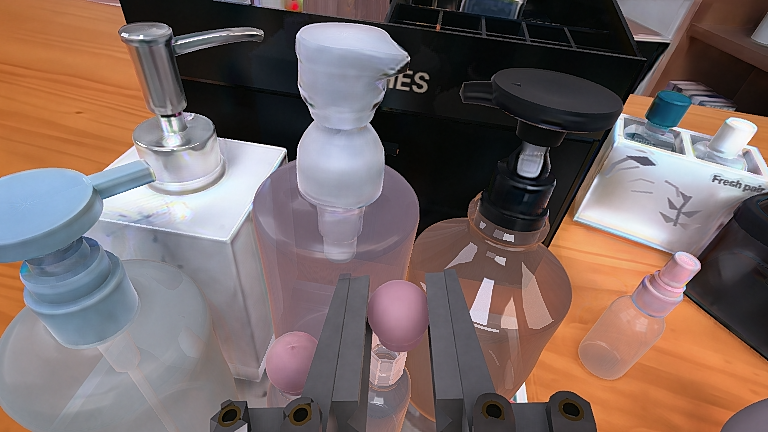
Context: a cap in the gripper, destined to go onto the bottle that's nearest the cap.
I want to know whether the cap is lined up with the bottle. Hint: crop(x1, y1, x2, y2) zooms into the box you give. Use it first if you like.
crop(340, 250, 450, 360)
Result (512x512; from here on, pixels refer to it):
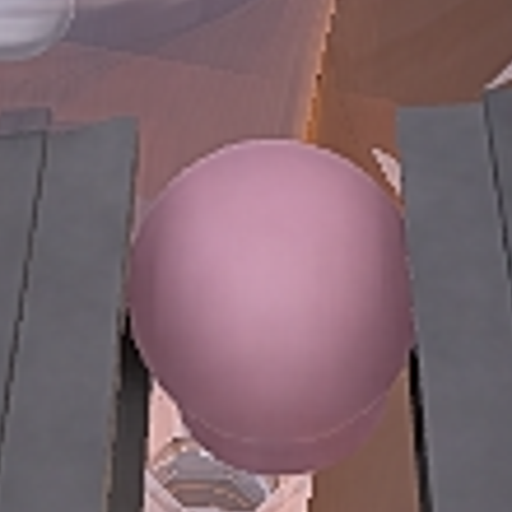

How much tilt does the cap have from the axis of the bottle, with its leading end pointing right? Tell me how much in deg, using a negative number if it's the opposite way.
10

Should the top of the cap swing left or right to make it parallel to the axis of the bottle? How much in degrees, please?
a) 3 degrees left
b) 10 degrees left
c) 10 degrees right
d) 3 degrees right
c

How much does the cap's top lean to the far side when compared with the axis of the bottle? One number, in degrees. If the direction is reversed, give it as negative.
4

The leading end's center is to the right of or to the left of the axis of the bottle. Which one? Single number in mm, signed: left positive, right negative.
-4.6

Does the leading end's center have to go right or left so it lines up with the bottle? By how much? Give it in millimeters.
Left, 4.6 mm
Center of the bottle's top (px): (220, 435)
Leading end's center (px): (281, 386)
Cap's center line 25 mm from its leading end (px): (266, 190)
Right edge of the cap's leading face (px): (388, 396)
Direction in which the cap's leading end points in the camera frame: [0.07, 0.81, 0.58]
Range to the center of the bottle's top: 17.9 cm
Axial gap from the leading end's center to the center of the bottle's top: 8.6 mm
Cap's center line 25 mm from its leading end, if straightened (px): (317, 215)
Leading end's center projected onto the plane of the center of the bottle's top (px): (271, 437)
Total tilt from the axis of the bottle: 11 degrees
